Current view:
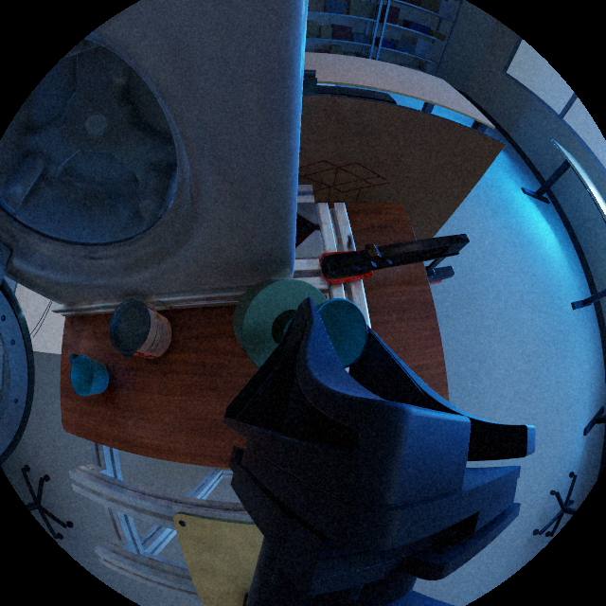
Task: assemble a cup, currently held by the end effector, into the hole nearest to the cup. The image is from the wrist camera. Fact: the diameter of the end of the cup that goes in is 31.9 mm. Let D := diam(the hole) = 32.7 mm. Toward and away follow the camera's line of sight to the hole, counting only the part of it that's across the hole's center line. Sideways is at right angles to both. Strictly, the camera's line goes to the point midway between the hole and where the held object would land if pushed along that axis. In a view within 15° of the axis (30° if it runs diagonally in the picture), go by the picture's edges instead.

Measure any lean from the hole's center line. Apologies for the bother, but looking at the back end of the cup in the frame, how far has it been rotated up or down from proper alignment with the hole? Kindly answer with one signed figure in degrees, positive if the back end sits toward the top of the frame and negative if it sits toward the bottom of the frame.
+12°
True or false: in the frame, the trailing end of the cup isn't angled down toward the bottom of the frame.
True
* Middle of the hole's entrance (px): (291, 329)
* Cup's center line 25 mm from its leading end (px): (315, 333)
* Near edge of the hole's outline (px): (274, 320)
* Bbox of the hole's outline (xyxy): [271, 309, 309, 349]
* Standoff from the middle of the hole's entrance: 13.7 mm
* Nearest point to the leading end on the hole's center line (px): (298, 333)
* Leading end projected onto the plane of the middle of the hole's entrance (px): (291, 330)
